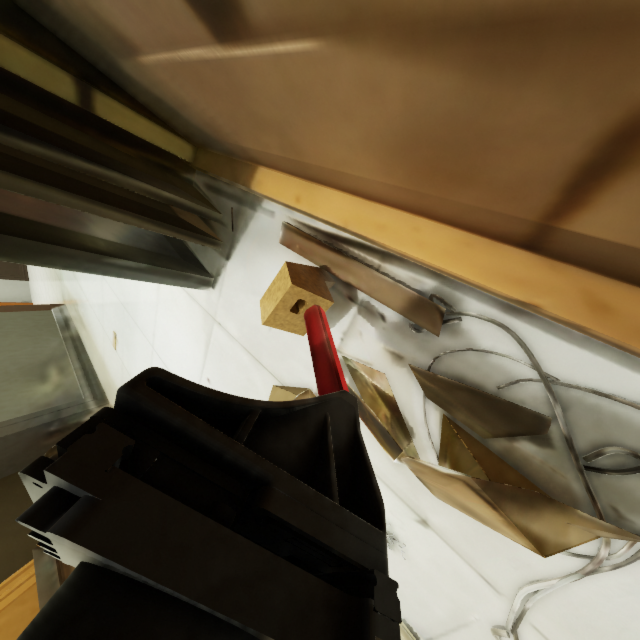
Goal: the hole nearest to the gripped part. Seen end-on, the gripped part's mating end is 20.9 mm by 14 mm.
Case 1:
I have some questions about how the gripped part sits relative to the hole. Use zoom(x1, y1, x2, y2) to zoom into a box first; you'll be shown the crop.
zoom(260, 240, 380, 360)
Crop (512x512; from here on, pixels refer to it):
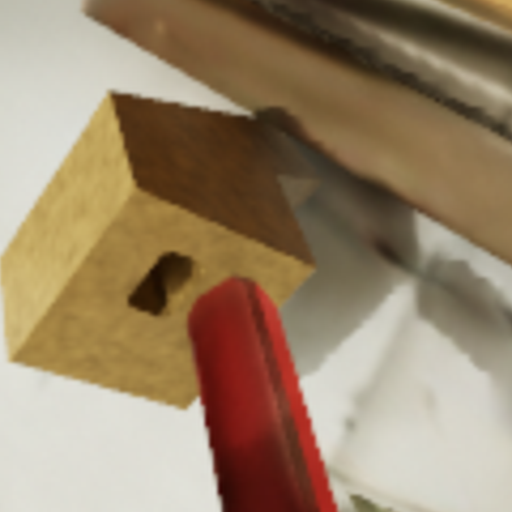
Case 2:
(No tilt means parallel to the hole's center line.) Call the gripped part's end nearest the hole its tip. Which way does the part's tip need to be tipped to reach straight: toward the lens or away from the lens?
Toward the lens, by 3.6°.
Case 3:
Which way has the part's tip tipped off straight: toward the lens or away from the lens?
Away from the lens, by 3.6°.
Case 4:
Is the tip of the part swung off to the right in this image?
Yes.
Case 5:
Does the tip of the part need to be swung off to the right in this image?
No.
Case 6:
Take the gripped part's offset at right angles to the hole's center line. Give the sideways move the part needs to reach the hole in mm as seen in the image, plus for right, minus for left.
-14.2 mm
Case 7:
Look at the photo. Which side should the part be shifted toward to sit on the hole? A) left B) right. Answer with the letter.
A
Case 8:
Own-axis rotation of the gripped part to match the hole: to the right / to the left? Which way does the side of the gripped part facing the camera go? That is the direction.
left
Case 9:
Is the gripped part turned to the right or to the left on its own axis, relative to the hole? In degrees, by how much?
right, 20.1°
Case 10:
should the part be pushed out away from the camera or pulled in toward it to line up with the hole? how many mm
pushed out away from the camera, 5.2 mm
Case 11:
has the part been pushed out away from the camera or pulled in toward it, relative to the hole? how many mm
pulled in toward the camera, 5.2 mm
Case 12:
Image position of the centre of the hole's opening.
(167, 285)
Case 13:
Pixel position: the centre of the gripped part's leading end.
(227, 297)
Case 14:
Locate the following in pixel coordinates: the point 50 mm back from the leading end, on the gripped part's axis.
(262, 450)
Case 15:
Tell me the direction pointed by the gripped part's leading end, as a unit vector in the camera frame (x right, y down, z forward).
[-0.17, -0.69, 0.70]
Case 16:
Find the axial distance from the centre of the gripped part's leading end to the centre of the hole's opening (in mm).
16.1 mm
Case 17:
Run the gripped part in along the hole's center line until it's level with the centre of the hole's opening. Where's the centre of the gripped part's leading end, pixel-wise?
(213, 257)
